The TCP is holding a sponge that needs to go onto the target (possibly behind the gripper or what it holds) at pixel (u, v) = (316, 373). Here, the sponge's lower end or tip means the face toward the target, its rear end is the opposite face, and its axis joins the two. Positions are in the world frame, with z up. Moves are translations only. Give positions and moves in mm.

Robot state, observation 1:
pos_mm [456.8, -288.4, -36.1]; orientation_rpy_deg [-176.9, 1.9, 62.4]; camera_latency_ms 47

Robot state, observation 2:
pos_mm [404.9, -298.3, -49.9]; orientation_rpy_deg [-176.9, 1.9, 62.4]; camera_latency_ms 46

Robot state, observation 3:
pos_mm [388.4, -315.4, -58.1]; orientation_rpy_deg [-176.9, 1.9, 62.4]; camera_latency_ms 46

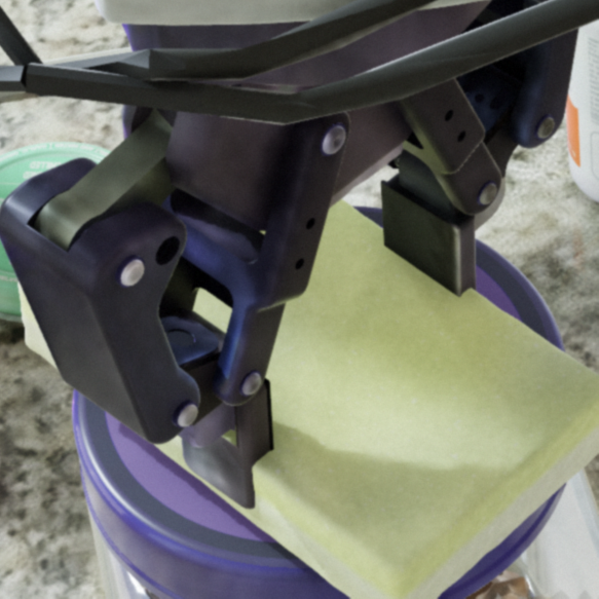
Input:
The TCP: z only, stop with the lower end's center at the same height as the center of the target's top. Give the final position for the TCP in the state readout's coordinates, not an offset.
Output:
[388.4, -315.4, -70.6]
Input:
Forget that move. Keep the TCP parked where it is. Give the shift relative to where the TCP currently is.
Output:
[0.0, 0.0, 0.0]
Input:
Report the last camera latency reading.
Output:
46 ms
